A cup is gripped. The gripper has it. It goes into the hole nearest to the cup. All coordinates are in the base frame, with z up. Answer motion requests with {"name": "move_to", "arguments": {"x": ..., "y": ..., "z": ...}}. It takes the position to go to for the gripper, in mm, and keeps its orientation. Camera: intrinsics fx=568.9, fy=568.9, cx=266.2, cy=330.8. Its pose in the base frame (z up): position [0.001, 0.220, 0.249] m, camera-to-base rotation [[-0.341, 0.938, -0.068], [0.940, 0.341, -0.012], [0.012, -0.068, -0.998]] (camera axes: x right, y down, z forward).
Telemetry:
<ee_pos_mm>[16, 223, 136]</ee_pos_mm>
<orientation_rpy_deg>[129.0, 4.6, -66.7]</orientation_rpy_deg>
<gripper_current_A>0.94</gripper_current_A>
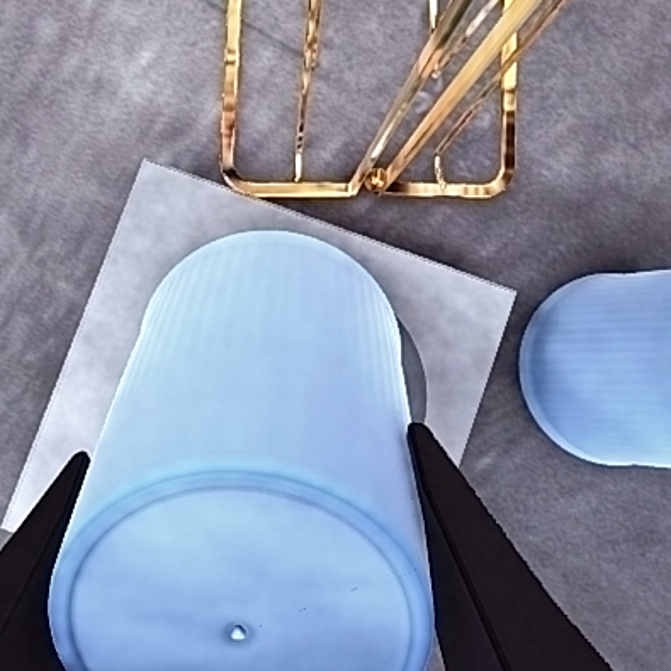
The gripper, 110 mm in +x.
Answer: {"name": "move_to", "arguments": {"x": 126, "y": 223, "z": 136}}
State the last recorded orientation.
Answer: [129.0, 4.6, -66.7]
